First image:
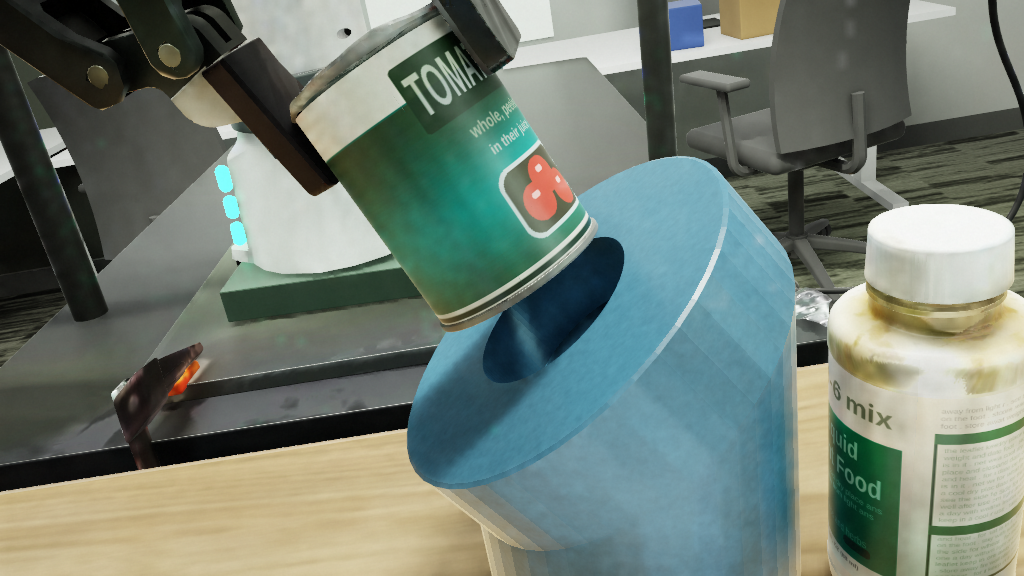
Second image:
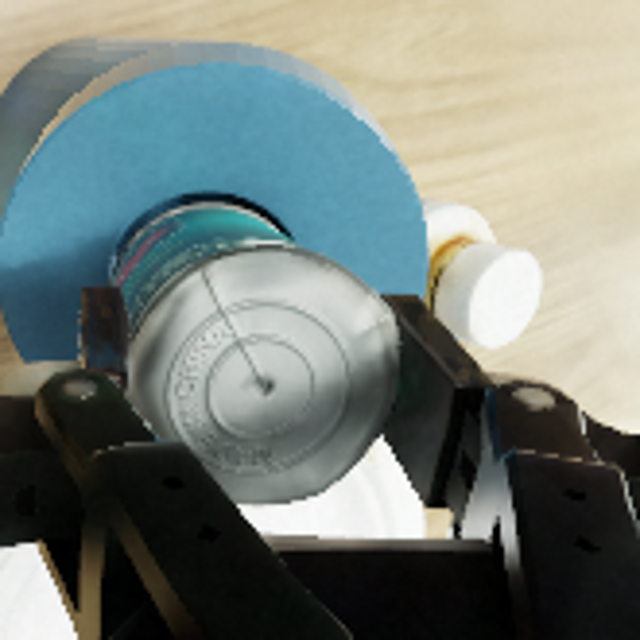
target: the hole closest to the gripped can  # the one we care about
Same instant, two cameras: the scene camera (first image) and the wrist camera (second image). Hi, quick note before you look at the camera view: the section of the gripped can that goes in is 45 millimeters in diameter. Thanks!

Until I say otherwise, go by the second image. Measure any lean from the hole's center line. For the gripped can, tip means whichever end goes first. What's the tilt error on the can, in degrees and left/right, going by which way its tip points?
8° left
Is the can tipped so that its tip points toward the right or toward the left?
Its tip points toward the left.
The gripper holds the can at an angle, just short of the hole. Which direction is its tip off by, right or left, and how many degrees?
Left, 8 degrees
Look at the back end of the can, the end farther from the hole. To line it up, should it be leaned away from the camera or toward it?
Away
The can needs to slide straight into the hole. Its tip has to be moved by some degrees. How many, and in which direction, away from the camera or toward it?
12 degrees, toward the camera.
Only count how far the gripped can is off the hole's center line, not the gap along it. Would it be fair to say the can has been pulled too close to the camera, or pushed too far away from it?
pulled
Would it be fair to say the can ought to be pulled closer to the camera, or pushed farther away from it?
pushed
